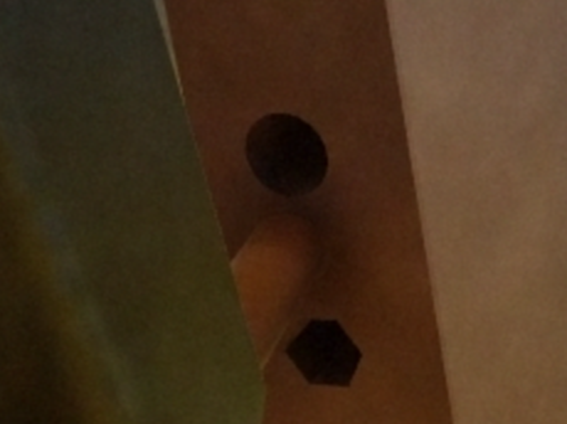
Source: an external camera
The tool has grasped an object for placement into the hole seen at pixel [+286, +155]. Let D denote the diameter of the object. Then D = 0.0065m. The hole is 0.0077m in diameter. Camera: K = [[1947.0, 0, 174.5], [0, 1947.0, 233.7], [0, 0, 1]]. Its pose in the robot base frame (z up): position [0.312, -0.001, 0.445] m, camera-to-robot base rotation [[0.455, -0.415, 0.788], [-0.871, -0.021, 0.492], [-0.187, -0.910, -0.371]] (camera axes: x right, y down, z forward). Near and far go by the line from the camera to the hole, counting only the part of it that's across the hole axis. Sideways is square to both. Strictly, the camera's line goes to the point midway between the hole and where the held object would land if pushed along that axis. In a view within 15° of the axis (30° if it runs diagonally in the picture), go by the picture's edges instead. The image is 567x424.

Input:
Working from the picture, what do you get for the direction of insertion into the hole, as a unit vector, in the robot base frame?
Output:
[1.00, 0.00, 0.00]
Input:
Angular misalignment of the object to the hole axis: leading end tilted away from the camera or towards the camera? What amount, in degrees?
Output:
14.4° away
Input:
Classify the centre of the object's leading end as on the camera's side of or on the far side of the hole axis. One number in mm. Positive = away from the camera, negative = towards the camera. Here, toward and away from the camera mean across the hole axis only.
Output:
5.4
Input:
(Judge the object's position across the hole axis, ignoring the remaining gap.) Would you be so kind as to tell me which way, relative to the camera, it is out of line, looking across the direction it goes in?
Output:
Away from the camera
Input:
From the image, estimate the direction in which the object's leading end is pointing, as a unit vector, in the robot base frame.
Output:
[0.97, 0.23, -0.11]
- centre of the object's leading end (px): (289, 246)
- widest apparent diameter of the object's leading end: 76 px
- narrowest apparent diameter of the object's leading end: 70 px
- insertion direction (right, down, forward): [0.46, -0.42, 0.79]
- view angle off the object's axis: 22.0°
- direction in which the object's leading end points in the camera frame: [0.26, -0.31, 0.92]
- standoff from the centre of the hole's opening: 1.5 mm
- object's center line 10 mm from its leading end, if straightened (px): (239, 297)
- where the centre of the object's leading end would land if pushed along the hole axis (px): (296, 239)
